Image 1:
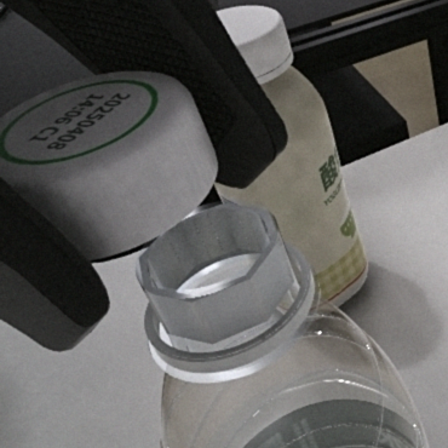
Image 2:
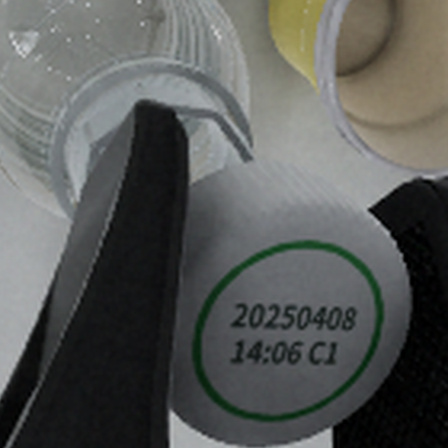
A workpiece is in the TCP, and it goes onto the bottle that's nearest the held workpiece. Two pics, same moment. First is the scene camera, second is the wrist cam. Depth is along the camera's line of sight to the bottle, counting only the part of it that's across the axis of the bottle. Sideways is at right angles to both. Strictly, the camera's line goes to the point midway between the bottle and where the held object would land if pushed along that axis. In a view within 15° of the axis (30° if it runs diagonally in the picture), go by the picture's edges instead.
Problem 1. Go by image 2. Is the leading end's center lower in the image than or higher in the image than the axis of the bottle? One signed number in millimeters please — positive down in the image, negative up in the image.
6.1
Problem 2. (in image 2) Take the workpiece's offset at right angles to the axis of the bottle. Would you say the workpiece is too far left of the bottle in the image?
No
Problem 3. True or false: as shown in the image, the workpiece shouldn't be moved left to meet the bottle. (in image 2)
False
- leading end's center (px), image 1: (119, 193)
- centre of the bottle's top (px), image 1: (207, 245)
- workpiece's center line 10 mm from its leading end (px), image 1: (92, 142)
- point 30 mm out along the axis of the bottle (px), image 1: (145, 105)
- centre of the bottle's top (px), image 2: (172, 189)
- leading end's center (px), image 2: (254, 276)
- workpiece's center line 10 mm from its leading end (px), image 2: (279, 315)
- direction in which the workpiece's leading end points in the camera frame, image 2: [-0.34, -0.30, 0.89]
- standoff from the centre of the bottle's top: 17.8 mm
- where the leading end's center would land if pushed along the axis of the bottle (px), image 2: (218, 223)
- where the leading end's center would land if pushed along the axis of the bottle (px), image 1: (160, 271)
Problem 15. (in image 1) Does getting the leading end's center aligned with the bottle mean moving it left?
no
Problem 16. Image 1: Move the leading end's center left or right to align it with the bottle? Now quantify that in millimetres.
8.8 mm right
